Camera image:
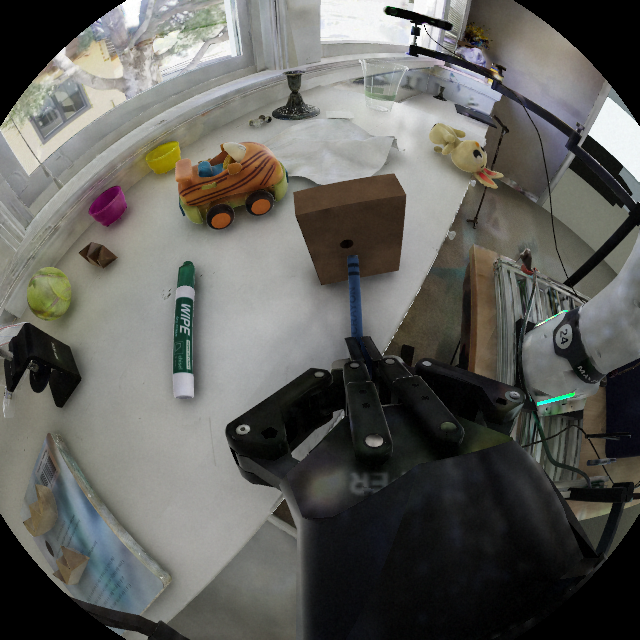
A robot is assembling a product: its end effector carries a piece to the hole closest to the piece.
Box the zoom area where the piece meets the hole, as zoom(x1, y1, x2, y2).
zoom(300, 210, 400, 310)
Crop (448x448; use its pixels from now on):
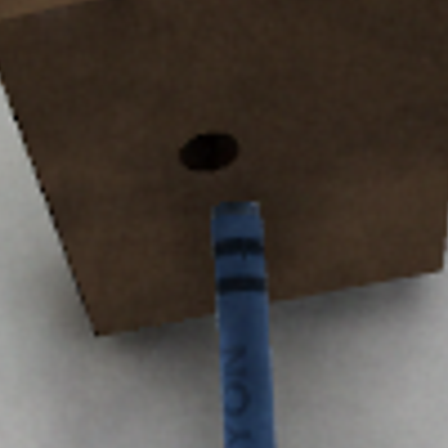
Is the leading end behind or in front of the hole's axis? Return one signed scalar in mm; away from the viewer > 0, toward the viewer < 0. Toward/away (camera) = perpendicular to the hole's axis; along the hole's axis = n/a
+8
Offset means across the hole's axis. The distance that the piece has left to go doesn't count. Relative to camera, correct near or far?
Near
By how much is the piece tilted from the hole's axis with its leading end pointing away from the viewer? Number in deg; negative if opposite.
-21
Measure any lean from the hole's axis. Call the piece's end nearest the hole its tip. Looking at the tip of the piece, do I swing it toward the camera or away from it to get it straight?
Away
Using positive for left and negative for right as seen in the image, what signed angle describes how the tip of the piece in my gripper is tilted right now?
-9°
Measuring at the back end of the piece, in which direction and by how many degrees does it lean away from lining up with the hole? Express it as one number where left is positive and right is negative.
+9°
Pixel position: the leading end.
x=235, y=205
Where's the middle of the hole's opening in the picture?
x=209, y=152
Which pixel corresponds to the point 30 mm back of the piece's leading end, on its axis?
x=247, y=398
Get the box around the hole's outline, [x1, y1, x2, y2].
[179, 132, 239, 172]
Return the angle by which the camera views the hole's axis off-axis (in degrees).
50 degrees
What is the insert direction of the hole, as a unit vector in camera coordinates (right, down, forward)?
[-0.12, -0.90, 0.42]
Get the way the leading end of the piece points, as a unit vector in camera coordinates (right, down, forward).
[-0.04, -1.00, 0.04]
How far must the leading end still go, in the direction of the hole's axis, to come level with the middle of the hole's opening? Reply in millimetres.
5 mm
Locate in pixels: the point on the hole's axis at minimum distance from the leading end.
x=215, y=177
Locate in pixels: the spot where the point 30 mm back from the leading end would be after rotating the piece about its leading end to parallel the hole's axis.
x=274, y=371
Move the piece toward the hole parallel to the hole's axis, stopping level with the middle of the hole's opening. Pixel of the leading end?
x=229, y=181
